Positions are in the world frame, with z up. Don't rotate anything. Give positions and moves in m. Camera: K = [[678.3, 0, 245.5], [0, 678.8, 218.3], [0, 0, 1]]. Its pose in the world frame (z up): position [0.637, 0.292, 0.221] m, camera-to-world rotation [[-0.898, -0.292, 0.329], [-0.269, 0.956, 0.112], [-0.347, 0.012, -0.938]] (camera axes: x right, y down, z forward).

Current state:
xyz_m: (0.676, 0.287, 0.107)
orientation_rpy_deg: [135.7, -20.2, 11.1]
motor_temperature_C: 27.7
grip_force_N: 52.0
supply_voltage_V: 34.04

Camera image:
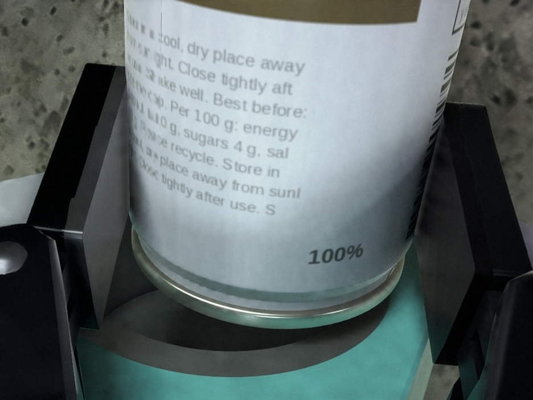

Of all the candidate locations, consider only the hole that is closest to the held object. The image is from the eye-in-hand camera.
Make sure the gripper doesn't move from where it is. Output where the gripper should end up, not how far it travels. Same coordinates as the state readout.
(0.676, 0.287, 0.107)

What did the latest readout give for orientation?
[135.7, -20.2, 11.1]

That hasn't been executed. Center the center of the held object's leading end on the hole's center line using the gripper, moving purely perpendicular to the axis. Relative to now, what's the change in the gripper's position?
(0.008, 0.001, 0.002)
